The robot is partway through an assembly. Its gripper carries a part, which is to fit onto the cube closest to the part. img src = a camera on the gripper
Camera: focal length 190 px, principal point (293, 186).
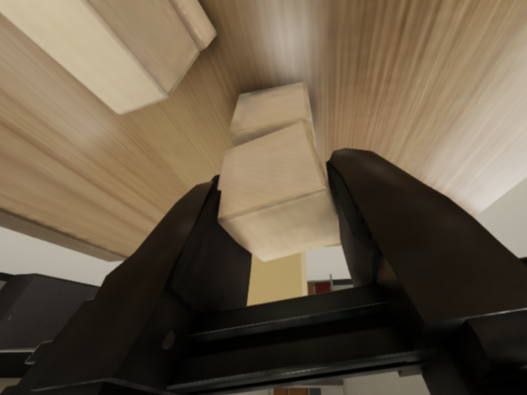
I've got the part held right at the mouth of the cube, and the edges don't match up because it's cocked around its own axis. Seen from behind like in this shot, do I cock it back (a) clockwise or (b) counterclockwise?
a
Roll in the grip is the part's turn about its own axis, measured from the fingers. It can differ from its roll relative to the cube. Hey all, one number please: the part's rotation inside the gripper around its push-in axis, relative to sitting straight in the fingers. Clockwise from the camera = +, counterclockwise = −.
-9°
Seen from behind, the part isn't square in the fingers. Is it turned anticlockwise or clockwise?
anticlockwise
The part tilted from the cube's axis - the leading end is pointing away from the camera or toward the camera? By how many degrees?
Away, 6 degrees
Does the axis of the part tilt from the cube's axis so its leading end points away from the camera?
Yes
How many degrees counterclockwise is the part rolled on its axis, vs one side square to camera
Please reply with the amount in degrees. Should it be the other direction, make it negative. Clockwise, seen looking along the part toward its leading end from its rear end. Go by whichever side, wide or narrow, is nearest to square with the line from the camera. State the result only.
20
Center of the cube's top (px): (278, 156)
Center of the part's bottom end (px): (280, 166)
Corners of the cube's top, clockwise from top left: (225, 134), (311, 117), (320, 174), (255, 184)
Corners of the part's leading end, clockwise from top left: (223, 151), (305, 117), (326, 178), (262, 199)
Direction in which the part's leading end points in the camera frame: [-0.10, -0.72, 0.68]
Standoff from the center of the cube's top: 5 mm
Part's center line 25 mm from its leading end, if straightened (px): (278, 223)
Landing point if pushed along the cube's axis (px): (280, 156)
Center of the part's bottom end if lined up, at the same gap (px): (278, 166)
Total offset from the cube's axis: 1 mm
